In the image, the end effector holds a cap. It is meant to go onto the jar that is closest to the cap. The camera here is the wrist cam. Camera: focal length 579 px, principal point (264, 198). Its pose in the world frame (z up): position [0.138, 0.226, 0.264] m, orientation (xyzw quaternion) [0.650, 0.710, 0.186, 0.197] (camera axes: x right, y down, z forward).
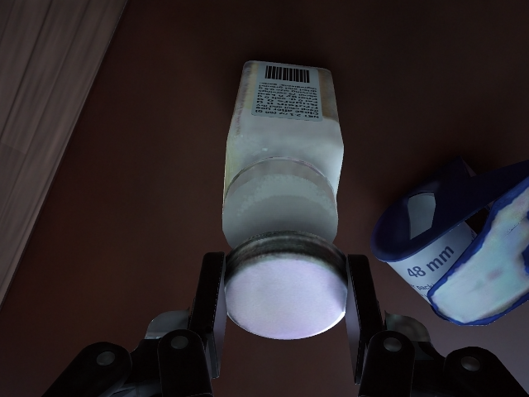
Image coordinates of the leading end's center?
(285, 276)
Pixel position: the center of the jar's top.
(279, 224)
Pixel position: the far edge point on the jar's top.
(278, 270)
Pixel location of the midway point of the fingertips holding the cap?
(285, 269)
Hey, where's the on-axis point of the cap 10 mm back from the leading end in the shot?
(285, 299)
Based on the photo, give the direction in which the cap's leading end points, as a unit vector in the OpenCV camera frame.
[0.03, -0.64, 0.77]
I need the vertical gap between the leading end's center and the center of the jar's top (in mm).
5 mm
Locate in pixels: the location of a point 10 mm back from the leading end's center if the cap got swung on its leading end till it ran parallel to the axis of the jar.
(285, 296)
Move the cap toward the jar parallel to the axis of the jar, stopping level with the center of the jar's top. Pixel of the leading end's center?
(285, 268)
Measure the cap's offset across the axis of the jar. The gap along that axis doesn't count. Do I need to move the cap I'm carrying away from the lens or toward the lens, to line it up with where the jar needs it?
I need to move it toward the lens.
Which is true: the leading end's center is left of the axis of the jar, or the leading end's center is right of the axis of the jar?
Right
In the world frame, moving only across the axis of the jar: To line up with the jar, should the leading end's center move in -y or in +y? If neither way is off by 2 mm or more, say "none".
-y
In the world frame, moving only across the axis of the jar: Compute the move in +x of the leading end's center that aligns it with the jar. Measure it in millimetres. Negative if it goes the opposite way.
-18
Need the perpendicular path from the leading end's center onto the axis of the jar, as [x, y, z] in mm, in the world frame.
[-18.0, -3.9, 0.0]
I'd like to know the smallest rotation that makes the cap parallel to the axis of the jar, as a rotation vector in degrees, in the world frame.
[1, -8, 0]
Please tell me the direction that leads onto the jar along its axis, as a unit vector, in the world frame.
[0.00, 0.00, -1.00]
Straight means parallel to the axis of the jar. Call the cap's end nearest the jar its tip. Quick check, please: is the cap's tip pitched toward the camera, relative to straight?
Yes
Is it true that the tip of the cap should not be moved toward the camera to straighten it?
Yes
